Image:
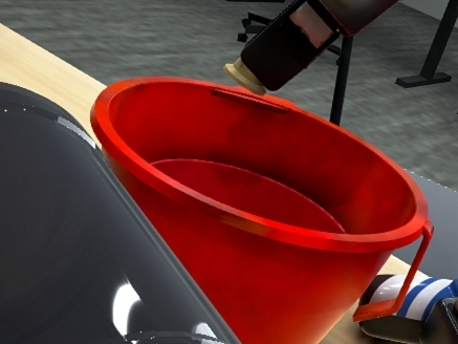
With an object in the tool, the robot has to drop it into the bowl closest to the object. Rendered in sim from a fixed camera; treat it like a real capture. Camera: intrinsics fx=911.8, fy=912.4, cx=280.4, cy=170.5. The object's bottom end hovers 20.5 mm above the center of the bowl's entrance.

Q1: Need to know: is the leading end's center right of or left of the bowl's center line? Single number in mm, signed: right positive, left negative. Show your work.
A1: Leading end at (244, 81), bowl at (265, 149)
Gap along the axis ≈ 20.5 mm
Pushed straight in, it lands at (229, 124)
Its miss has a component of 42.6 px left
Scale that way ≈ 2.34 px/mm
Offset = 42.6 / 2.34 = 18.2 mm
Answer: -18.2

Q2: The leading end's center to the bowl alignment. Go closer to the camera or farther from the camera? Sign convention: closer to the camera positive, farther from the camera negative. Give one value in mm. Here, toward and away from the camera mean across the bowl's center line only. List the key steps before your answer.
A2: Leading end at (244, 81), bowl at (265, 149)
Gap along the axis ≈ 20.5 mm
Pushed straight in, it lands at (229, 124)
Its miss has a component of 11.8 px farther from the camera
Scale that way ≈ 0.79 px/mm
Offset = 11.8 / 0.79 = 14.9 mm
Answer: 14.9

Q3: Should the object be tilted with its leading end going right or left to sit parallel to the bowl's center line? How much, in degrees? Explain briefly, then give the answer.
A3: Leading end at (244, 81)
10 mm back along its center line: (257, 62)
If it were straight, that would be at (251, 59)
The difference has a component of 6.3 px right
At about 2.37 px/mm, that's 6.3 / 2.37 = 2.7 mm
Its top leans asin(2.7 / 10) = 16° that way, so its leading end points left
Answer: 16° right

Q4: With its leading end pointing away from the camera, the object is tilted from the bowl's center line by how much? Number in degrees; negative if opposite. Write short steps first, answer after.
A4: If it were straight, the object would be seen about 74° from end-on
It's seen about 78° from end-on
Its top leans 78 - 74 = 4° farther from the camera, so its leading end points closer to the camera
Answer: -4
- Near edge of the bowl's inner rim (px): (248, 212)
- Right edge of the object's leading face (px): (264, 95)
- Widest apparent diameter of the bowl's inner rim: 323 px
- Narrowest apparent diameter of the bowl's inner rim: 112 px
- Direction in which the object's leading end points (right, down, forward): [-0.56, 0.78, 0.26]
